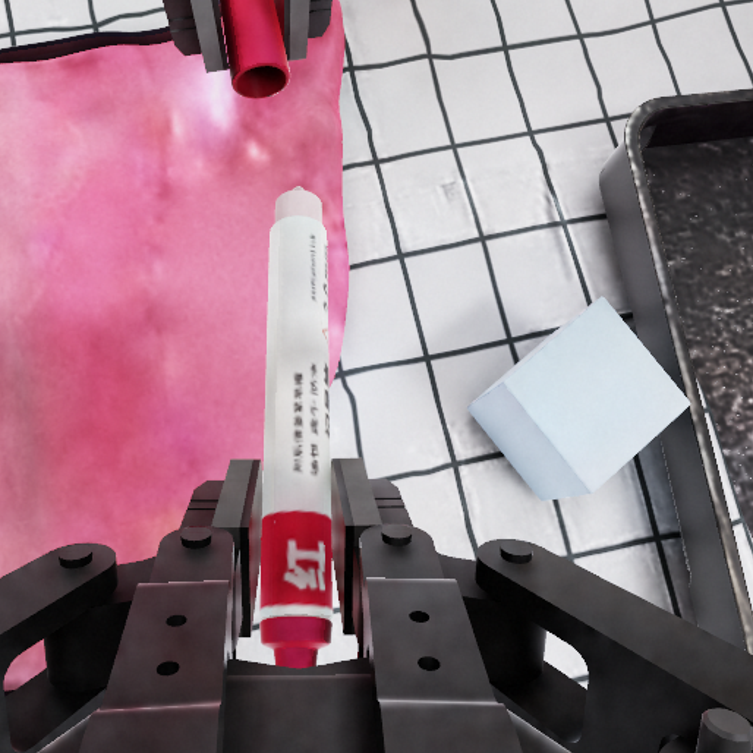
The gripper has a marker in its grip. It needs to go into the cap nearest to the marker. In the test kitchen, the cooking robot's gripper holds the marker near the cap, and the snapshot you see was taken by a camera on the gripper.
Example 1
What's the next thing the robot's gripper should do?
Tilt the marker's back end 9° right and 16° to the far side, pivoting on its leading end. Move the marker 4.7 mm left and 5.3 mm to the near side. Then guide it straight in.
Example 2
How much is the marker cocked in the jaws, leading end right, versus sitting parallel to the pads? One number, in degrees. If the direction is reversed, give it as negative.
1
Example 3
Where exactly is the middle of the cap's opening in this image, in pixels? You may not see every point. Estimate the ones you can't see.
[261, 82]
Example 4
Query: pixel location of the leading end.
[298, 188]
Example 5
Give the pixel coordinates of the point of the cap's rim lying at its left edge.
[236, 87]
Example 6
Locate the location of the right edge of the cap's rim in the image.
[286, 77]
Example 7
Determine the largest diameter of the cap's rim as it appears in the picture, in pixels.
51 px
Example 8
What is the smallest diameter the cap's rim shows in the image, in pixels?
30 px
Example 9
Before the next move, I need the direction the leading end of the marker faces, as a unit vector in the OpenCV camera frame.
[0.00, -0.90, 0.43]
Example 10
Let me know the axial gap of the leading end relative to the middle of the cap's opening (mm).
30.0 mm
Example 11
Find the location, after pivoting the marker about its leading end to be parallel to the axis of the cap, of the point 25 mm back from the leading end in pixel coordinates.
[314, 274]
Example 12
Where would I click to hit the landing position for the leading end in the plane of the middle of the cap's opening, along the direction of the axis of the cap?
[280, 90]
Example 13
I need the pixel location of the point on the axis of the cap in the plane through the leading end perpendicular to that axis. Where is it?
[280, 182]
